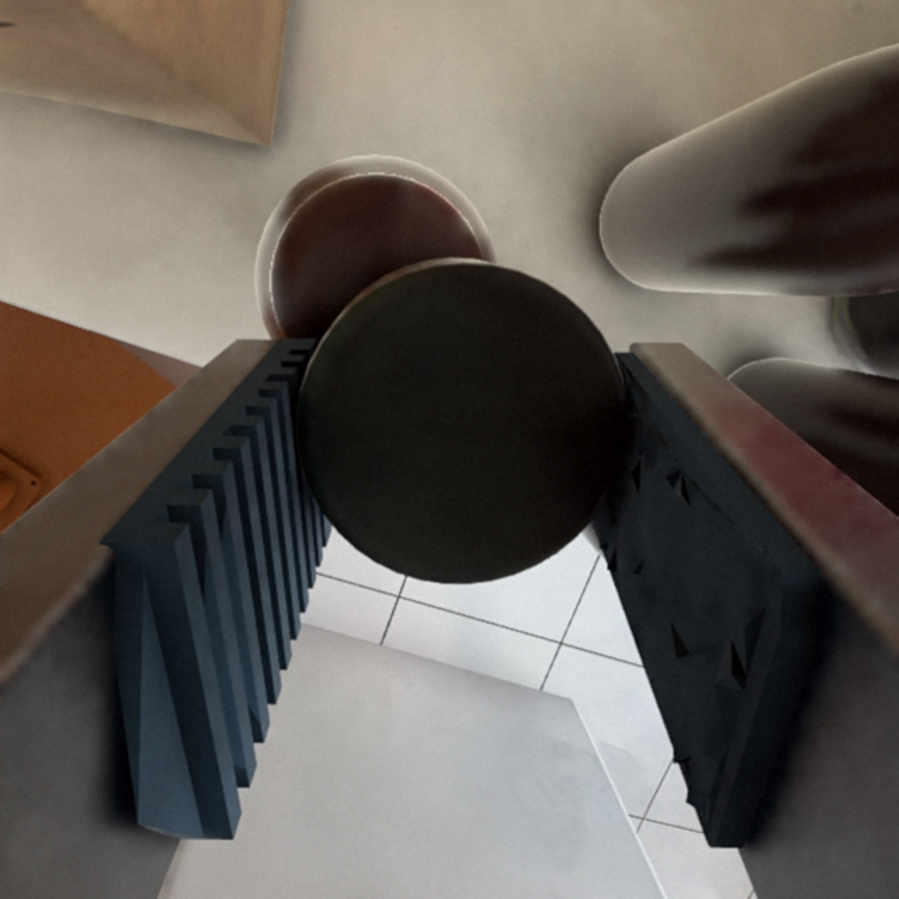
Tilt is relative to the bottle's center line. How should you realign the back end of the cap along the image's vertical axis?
Tilt it up
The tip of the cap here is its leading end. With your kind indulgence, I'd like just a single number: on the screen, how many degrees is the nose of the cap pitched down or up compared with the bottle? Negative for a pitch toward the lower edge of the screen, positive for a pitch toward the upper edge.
+3°
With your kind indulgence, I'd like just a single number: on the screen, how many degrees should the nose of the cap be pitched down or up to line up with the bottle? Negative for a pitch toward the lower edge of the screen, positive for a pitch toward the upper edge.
-3°
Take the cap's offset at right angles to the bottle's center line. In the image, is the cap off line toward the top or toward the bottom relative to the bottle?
Toward the bottom
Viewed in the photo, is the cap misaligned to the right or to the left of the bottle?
Right
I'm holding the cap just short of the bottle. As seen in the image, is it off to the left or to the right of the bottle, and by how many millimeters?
To the right, 7.9 mm
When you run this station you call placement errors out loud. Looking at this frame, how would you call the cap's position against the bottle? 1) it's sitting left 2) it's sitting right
2
